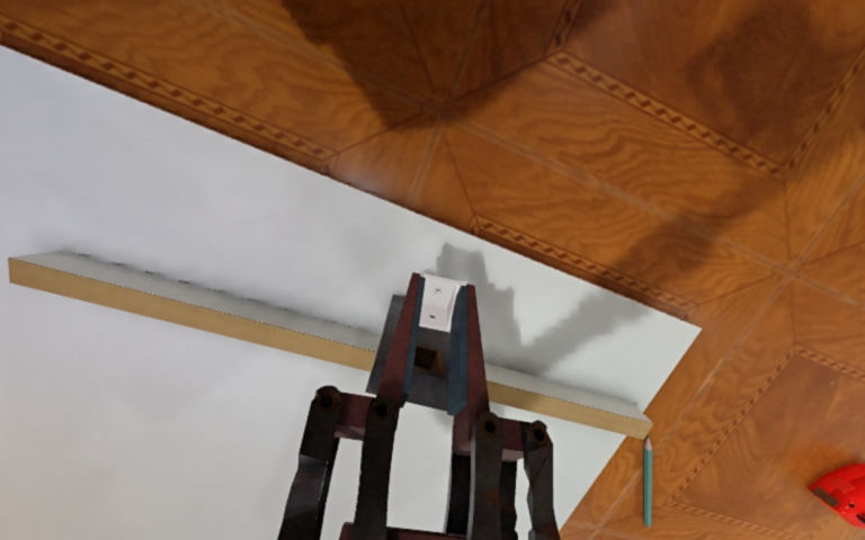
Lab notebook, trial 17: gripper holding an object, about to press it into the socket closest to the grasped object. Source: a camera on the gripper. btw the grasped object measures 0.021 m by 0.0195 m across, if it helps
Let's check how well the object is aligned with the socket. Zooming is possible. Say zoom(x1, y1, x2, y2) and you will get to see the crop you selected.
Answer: zoom(340, 250, 490, 400)
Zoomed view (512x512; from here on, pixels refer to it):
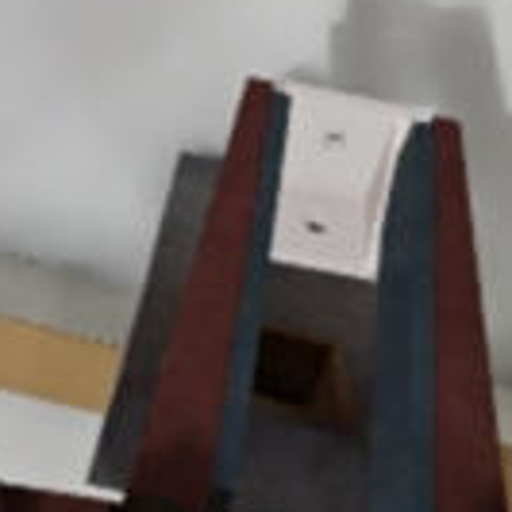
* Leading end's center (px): (314, 222)
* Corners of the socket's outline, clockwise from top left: (218, 316), (331, 346), (340, 415), (211, 383)
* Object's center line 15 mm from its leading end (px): (335, 164)
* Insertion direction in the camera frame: [-0.31, 0.92, 0.23]
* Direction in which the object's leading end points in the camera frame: [-0.23, 0.74, 0.64]
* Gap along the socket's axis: 28 mm
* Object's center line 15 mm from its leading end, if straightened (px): (342, 144)
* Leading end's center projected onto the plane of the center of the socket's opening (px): (265, 360)

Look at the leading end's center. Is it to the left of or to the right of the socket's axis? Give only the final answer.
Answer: Left

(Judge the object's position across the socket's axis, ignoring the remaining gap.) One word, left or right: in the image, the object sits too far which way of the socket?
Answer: left

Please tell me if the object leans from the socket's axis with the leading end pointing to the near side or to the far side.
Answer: Far side

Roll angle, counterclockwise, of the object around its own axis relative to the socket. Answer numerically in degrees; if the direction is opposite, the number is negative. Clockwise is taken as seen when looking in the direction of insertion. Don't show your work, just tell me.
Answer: 0.7
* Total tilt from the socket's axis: 26.0°
